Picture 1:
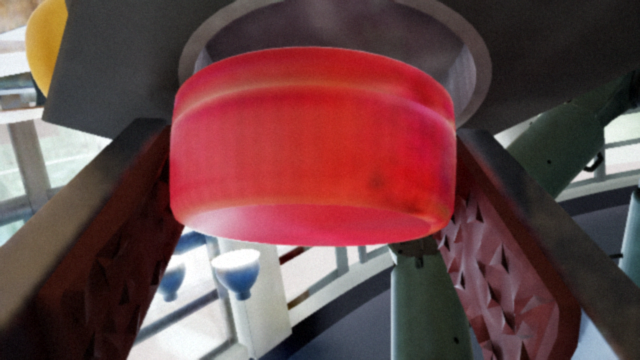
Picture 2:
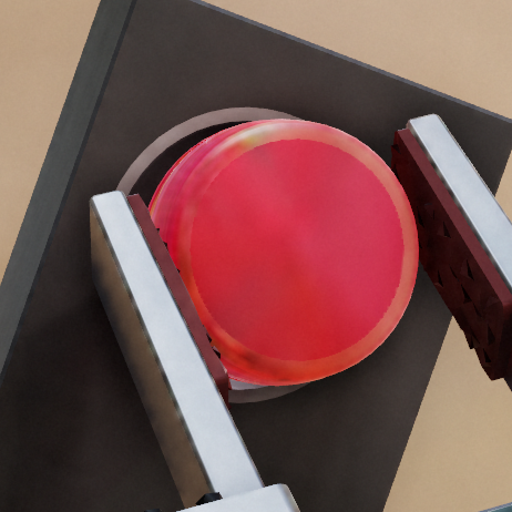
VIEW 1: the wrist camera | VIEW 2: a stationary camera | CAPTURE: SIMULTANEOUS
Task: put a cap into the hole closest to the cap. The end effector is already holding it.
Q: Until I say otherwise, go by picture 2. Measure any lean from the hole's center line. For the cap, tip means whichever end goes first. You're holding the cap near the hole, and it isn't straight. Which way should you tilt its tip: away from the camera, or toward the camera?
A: toward

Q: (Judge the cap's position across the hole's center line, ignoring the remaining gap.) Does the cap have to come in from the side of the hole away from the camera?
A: Yes

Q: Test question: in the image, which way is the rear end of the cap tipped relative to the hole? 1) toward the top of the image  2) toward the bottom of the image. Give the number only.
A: 1

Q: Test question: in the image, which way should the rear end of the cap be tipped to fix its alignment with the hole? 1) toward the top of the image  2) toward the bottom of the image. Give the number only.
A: 2

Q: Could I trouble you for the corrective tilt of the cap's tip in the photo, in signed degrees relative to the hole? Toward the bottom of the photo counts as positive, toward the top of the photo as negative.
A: -7°

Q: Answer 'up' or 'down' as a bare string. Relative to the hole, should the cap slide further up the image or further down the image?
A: down

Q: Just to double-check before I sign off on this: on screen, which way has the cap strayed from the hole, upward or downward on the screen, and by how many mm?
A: Upward, 1.6 mm

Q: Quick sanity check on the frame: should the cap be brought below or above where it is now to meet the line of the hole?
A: Below
